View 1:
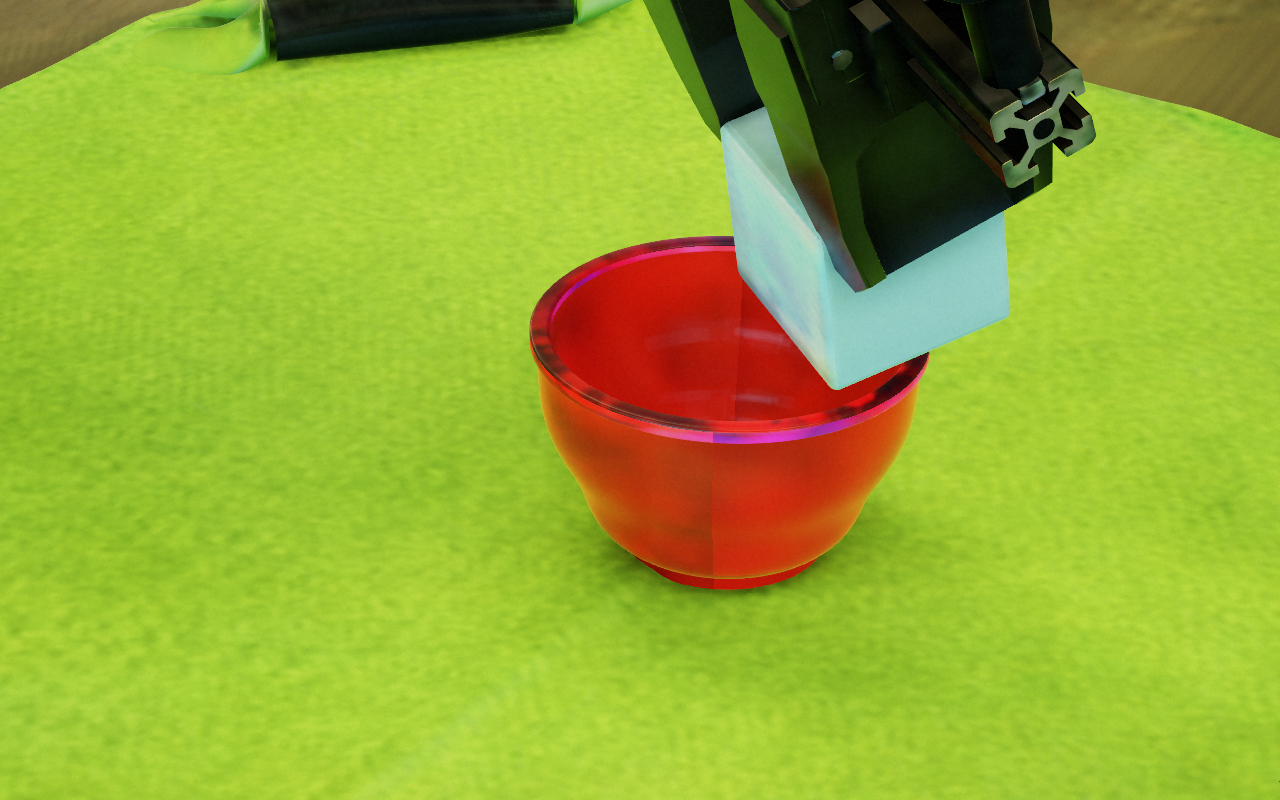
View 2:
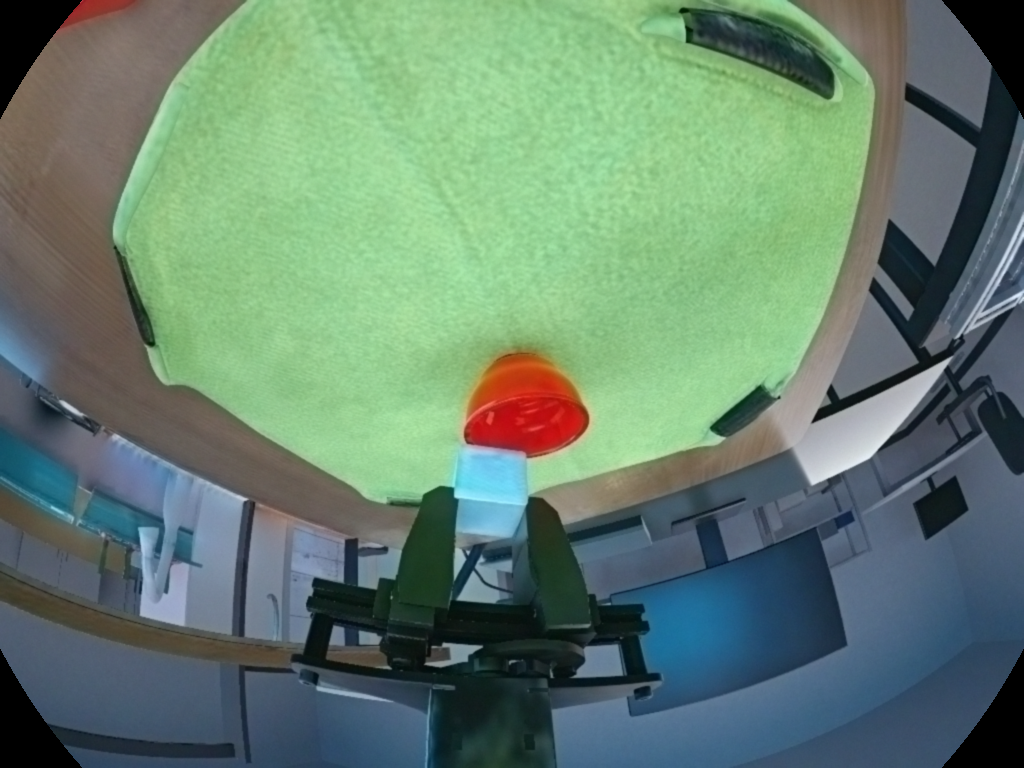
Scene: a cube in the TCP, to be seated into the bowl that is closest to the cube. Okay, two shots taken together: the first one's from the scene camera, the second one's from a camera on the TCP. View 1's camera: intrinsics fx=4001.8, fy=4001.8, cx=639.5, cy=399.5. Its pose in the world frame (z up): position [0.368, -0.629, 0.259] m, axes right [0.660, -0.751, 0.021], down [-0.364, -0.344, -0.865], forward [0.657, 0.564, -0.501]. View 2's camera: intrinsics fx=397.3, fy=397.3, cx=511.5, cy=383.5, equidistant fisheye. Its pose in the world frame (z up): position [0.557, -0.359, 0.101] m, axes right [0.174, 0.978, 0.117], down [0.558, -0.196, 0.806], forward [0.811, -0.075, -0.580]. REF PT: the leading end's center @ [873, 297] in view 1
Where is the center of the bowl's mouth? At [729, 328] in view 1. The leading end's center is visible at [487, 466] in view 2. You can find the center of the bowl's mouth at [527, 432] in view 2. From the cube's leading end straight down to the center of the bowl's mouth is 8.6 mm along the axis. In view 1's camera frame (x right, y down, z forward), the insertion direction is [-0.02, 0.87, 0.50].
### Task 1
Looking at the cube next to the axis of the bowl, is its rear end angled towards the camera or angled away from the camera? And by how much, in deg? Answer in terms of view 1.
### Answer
towards, 14°
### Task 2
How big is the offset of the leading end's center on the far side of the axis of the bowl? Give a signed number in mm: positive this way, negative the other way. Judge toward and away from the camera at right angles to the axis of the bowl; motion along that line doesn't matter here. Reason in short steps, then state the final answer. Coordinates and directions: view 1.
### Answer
View 1: leading end at [873, 297], bowl at [729, 328]
View 2: leading end at [487, 466], bowl at [527, 432]
Let g be the gap along the axis, d the offset away from view 1's camera, and s the offset to the right in view 1
s ≈ 16.5 mm
In view 1 it looks 4.2 mm out along the axis: 0.87 g + 0.48 d - 0.01 s = 4.2
In view 2 it looks -16.7 mm across the axis (right is positive): 0.67 d - 0.74 s = -16.7
Solving: g = 8.7 mm, d = -6.7 mm
So: -6.7
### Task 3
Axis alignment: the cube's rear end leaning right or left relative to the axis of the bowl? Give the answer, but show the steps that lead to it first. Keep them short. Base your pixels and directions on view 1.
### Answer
Leading end at [873, 297]
10 mm back along its center line: [867, 232]
If it were straight, that would be at [877, 220]
The difference has a component of 10.3 px left
At about 8.82 px/mm, that's 10.3 / 8.82 = 1.2 mm
Its rear end leans asin(1.2 / 10) = 7° that way, so its leading end points right
So: left
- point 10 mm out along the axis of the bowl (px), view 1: [732, 253]
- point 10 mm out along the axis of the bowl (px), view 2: [531, 456]
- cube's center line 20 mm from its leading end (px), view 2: [486, 511]
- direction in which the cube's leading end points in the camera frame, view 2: [-0.01, -0.64, 0.77]
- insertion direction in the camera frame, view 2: [-0.12, -0.81, 0.58]
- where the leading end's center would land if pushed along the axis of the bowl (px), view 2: [485, 446]
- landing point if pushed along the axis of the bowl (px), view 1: [869, 362]
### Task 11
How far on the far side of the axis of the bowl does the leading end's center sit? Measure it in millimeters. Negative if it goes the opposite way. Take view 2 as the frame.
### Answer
7.1
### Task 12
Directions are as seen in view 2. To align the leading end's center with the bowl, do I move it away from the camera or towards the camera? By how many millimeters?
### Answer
towards, 7.1 mm
